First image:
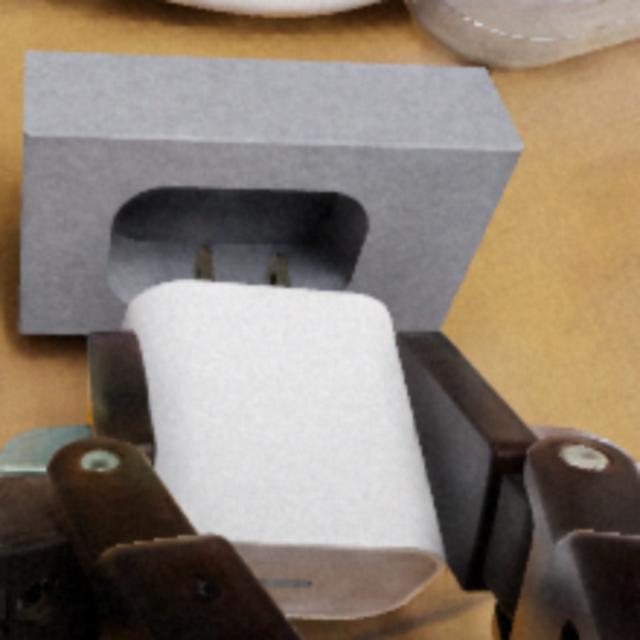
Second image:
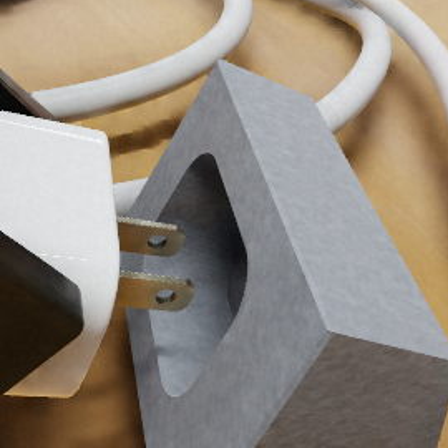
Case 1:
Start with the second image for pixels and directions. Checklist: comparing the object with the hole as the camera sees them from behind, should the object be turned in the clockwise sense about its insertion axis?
No

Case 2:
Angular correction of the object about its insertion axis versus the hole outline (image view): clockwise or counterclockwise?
counterclockwise

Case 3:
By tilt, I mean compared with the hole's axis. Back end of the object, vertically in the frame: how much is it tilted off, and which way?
7°, down

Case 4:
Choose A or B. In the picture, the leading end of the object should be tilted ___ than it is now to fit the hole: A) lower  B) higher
A

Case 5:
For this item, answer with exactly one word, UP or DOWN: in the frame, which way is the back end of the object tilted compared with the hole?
DOWN

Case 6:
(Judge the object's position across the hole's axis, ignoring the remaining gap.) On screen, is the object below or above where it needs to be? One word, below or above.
below

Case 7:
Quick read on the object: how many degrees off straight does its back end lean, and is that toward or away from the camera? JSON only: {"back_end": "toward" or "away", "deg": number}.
{"back_end": "away", "deg": 4}

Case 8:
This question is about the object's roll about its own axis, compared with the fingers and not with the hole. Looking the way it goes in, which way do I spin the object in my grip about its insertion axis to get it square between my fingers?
Counterclockwise
